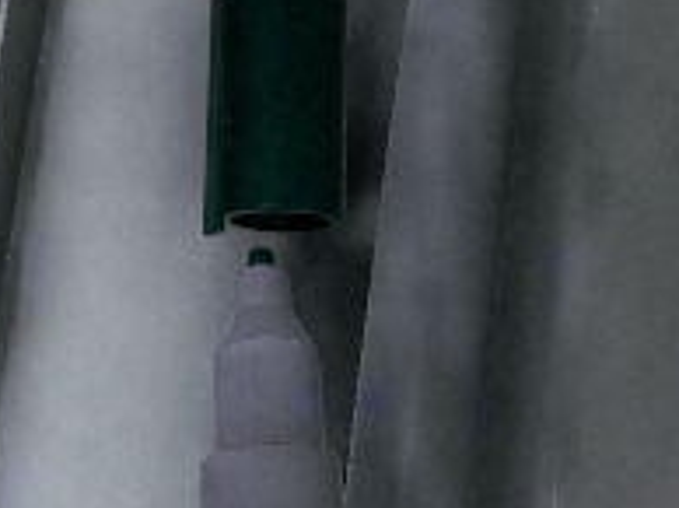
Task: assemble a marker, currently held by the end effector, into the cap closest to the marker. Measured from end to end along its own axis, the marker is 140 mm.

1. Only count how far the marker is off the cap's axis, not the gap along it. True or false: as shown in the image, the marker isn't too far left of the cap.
False
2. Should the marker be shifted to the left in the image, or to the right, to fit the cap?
It should be shifted to the right.
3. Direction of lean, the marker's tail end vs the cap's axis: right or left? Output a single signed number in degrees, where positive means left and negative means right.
-4
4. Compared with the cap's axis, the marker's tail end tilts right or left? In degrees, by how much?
4 degrees right
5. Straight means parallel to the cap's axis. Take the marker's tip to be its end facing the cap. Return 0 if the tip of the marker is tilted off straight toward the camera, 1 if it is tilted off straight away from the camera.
1
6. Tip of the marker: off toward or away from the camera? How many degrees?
Away, 19°
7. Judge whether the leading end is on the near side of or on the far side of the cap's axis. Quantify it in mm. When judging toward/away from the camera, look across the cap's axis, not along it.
Unclear from this view: somewhere between 13.0 mm to the near side and 3.0 mm to the near side. A closer look or another angle would help.
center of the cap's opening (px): [280, 222]
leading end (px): [260, 249]
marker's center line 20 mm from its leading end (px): [266, 388]
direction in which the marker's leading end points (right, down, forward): [-0.05, -0.91, 0.40]
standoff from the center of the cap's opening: 4.7 mm
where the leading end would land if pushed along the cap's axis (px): [261, 215]
